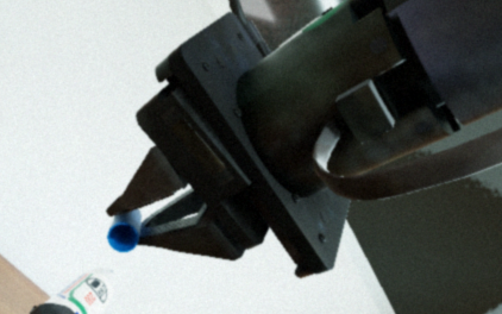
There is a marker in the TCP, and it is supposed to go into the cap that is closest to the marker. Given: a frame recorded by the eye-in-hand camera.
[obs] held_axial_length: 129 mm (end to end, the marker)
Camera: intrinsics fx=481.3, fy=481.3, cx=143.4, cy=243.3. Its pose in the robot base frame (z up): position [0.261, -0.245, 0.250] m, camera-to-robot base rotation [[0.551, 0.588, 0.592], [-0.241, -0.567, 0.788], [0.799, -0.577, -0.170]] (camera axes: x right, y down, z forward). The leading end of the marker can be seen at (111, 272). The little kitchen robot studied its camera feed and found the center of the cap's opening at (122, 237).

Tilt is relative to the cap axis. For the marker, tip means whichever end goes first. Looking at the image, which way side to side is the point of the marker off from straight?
Right

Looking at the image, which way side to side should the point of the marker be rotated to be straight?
Left

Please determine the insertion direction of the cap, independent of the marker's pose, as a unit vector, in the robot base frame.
[0.39, 0.92, 0.06]

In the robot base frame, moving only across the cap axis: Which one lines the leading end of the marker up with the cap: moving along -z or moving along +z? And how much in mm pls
7 mm +z

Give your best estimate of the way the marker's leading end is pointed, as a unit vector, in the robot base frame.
[0.56, 0.82, 0.09]

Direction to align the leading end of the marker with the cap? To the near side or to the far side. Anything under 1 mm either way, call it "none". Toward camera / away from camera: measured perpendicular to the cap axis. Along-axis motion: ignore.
near side

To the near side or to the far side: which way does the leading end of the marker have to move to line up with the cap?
near side

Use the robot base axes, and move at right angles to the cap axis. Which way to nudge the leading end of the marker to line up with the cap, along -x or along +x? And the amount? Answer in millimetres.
4 mm -x

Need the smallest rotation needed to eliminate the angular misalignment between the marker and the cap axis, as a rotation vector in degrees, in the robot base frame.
[-2, 0, 11]

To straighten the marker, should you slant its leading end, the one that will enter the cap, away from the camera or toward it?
toward

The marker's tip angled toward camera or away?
away

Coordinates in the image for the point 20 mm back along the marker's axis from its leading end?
(98, 284)

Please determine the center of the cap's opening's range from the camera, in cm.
23.2 cm

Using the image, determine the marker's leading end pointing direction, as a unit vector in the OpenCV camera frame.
[0.18, -0.19, 0.97]

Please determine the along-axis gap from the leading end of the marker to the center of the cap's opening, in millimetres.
26

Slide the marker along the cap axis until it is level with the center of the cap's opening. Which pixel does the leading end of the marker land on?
(116, 252)

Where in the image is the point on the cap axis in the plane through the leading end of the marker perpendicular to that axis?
(117, 256)
